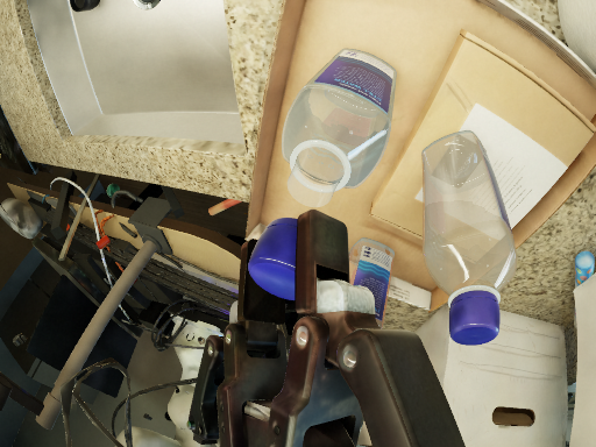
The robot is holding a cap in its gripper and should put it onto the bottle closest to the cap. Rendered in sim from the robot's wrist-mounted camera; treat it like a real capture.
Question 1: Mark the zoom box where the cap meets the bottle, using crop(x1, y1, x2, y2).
crop(210, 130, 400, 320)
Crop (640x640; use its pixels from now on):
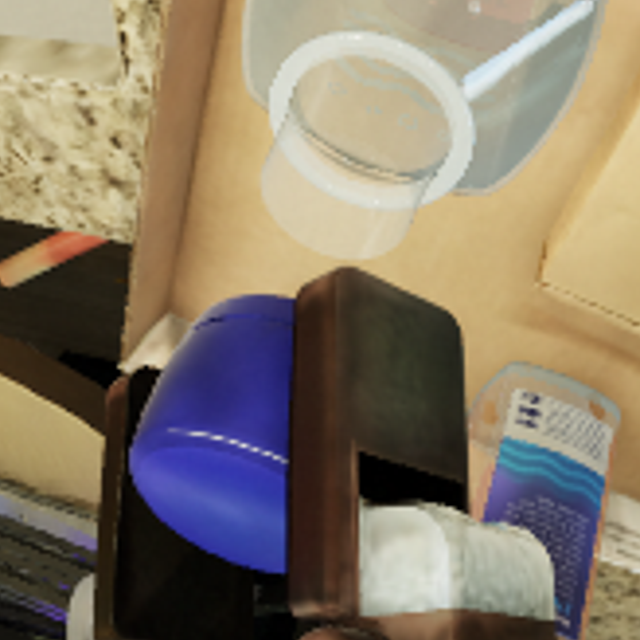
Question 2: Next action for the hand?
Move the cap 5.0 mm left and 6.9 mm toward the camera. Then guide it straight on.
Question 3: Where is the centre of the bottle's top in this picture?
(335,198)
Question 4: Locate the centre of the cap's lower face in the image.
(298,374)
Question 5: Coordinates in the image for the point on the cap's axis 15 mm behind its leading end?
(257,466)
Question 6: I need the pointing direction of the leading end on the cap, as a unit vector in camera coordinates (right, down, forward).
[0.32, -0.70, 0.64]
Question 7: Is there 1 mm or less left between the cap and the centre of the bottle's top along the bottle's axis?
no
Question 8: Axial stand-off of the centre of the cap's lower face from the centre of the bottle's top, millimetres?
26.0 mm
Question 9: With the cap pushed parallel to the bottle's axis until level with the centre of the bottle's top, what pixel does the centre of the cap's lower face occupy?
(353,244)
